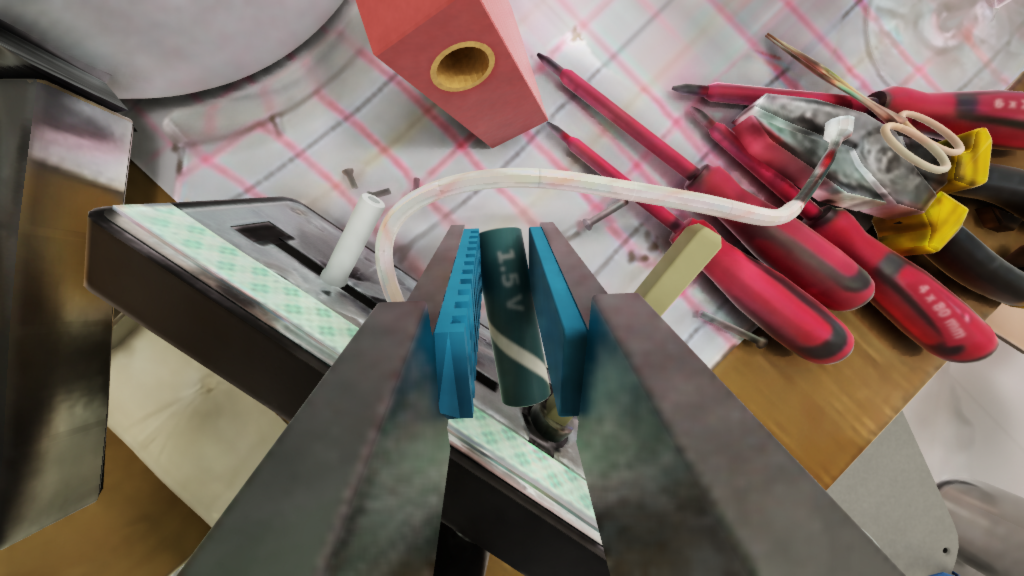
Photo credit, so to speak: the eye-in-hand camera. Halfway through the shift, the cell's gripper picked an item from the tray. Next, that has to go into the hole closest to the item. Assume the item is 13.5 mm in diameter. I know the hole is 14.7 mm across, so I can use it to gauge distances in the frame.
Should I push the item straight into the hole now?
No. Tilt the item's tail end 8 deg right, pivoting on its leading end. Shift the item 5 mm right and 1 mm toward the camera. Then guide it straight in.
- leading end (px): (497, 232)
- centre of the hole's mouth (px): (463, 68)
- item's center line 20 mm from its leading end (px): (509, 303)
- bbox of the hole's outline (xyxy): [436, 46, 489, 87]
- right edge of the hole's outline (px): (489, 59)
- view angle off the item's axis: 79 deg
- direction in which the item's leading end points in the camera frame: [-0.18, -0.98, 0.01]
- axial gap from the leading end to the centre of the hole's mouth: 45 mm
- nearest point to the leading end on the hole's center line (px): (514, 225)
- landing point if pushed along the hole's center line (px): (446, 78)
